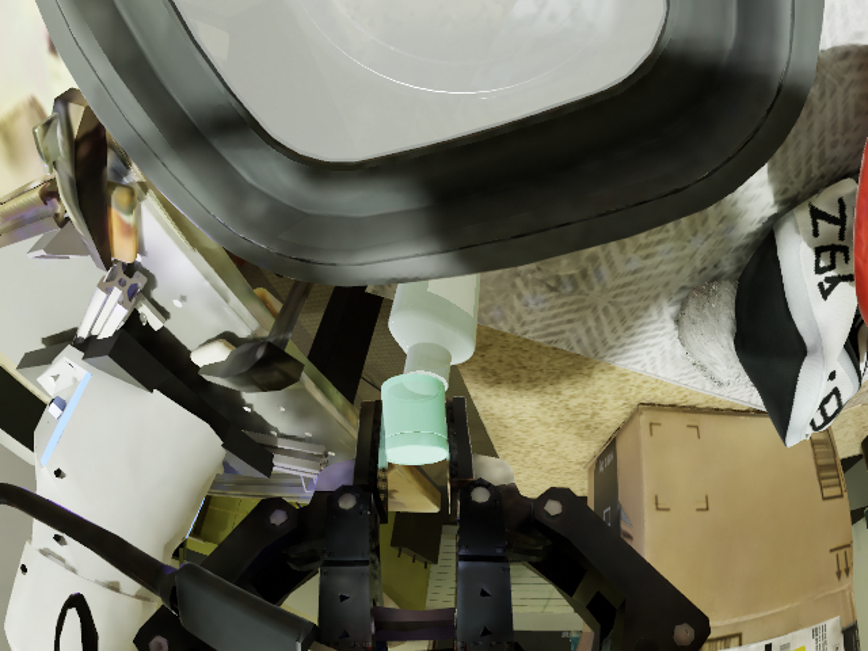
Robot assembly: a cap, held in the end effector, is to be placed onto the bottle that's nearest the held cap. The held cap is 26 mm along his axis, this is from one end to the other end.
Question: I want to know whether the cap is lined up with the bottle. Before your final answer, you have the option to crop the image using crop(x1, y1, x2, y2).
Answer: crop(280, 270, 490, 480)
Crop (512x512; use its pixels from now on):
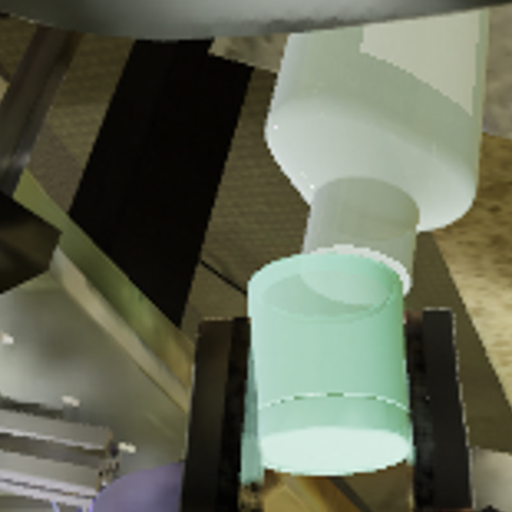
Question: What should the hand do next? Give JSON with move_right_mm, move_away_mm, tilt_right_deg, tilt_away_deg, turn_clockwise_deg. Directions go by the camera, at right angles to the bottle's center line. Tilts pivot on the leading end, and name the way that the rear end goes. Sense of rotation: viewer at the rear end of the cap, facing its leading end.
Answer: {"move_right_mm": 4.1, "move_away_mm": 8.3, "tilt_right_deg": -11, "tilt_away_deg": -4, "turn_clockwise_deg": 0}
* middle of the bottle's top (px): [354, 276]
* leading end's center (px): [325, 286]
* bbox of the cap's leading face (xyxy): [248, 251, 401, 317]
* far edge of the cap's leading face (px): [319, 318]
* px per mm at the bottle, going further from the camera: 3.3
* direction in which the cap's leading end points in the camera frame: [-0.05, -0.83, 0.55]
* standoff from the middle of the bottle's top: 8 mm
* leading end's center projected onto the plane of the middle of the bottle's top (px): [332, 244]
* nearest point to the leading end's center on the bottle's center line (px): [347, 318]
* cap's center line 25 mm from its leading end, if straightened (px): [297, 443]
